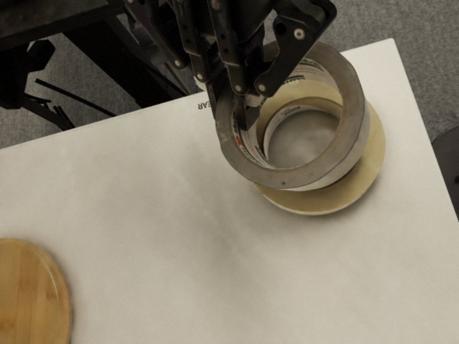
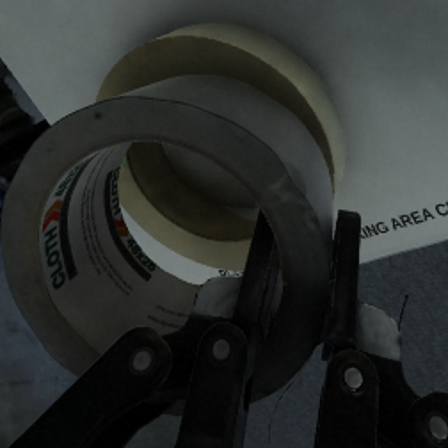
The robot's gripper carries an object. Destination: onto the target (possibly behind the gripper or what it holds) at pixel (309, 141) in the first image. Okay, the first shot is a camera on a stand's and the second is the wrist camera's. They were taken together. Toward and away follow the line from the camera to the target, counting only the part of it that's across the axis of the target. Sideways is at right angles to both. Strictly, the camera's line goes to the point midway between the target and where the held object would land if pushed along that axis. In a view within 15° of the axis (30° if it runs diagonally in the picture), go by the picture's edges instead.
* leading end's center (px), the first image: (301, 126)
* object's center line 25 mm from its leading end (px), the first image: (292, 120)
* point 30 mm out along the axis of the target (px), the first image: (309, 129)
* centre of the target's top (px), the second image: (203, 166)
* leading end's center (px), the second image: (206, 199)
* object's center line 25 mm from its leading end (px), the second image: (184, 228)
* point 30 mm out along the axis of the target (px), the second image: (168, 206)
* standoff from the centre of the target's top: 1.62 cm
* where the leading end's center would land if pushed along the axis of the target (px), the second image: (222, 178)
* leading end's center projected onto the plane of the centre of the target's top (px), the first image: (301, 133)
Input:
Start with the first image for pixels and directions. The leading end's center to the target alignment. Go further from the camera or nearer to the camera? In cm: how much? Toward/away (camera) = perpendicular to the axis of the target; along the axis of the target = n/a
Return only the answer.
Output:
0.78 cm nearer
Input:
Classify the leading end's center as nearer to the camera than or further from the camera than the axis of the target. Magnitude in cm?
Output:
0.78 cm further
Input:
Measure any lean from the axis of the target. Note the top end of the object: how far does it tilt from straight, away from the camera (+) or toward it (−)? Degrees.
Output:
-7°
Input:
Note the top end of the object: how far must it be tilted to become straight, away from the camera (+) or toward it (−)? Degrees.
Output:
7°
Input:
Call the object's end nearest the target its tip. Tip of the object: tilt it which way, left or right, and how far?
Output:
13° to the left
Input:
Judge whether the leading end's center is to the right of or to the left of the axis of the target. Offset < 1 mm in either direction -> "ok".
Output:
left
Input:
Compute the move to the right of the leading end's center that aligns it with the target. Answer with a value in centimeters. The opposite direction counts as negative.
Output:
0.60
